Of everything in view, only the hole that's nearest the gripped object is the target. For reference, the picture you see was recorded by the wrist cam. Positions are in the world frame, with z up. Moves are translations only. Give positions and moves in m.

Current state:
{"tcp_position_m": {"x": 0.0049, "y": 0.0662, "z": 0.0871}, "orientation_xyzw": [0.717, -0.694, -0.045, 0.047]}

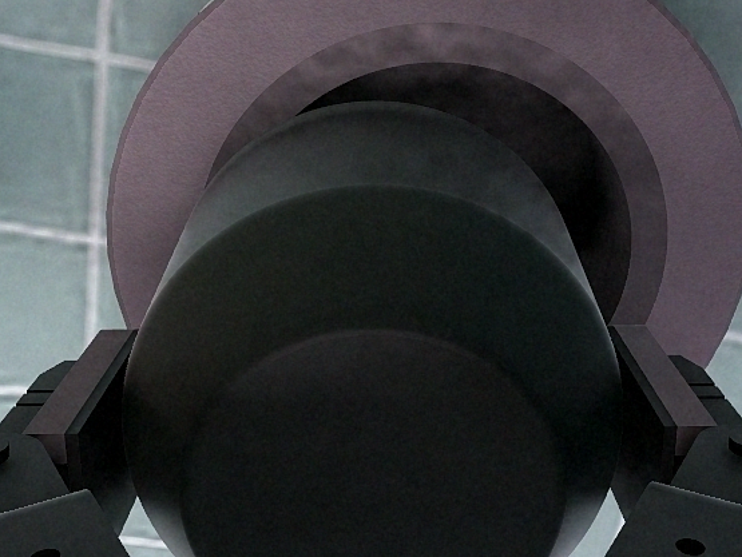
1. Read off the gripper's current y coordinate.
0.0662 m
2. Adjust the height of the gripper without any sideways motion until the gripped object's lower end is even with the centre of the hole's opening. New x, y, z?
{"x": 0.0049, "y": 0.0662, "z": 0.0800}
